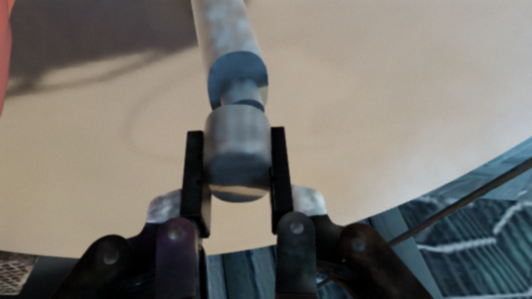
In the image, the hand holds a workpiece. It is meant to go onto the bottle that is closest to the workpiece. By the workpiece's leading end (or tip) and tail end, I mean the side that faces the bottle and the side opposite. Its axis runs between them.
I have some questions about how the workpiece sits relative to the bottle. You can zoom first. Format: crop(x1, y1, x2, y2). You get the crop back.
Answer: crop(180, 40, 320, 180)
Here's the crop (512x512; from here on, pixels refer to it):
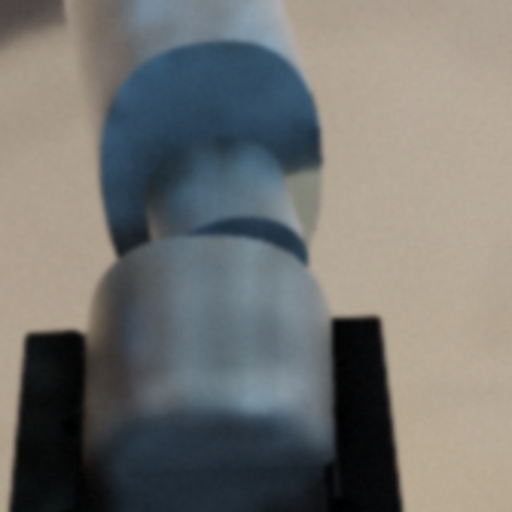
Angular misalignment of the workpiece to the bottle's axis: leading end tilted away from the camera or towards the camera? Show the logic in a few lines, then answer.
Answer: Leading end at x=214, y=359
10 mm back along its center line: x=214, y=432
If it were straight, that would be at x=230, y=426
The difference has a component of 3.6 px away from the camera
At about 5.15 px/mm, that's 3.6 / 5.15 = 0.7 mm
Its tail end leans asin(0.7 / 10) = 4° that way, so its leading end points towards the camera
So: Towards
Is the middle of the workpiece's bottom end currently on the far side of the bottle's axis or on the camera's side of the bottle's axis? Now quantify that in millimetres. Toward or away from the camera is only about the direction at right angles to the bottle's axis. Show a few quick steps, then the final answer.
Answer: Leading end at x=214, y=359, bottle at x=235, y=272
Gap along the axis ≈ 9.1 mm
Pushed straight on, it lands at x=200, y=303
Its miss has a component of 21.4 px away from the camera
Scale that way ≈ 5.6 px/mm
Offset = 21.4 / 5.6 = 3.8 mm
So: 3.8 mm to the far side
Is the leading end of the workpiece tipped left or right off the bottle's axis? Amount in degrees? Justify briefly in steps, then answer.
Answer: Leading end at x=214, y=359
10 mm back along its center line: x=214, y=432
If it were straight, that would be at x=230, y=426
The difference has a component of 16.8 px left
At about 8.92 px/mm, that's 16.8 / 8.92 = 1.9 mm
Its tail end leans asin(1.9 / 10) = 11° that way, so its leading end points right
So: 11° right
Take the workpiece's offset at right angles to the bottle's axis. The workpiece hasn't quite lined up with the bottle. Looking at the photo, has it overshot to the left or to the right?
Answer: It has overshot to the left.
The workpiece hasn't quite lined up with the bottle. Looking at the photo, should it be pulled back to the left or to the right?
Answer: It should be pulled back to the right.
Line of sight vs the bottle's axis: 47°
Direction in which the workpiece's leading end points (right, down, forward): [-0.05, -0.85, 0.53]
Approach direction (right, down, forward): [-0.23, -0.78, 0.59]
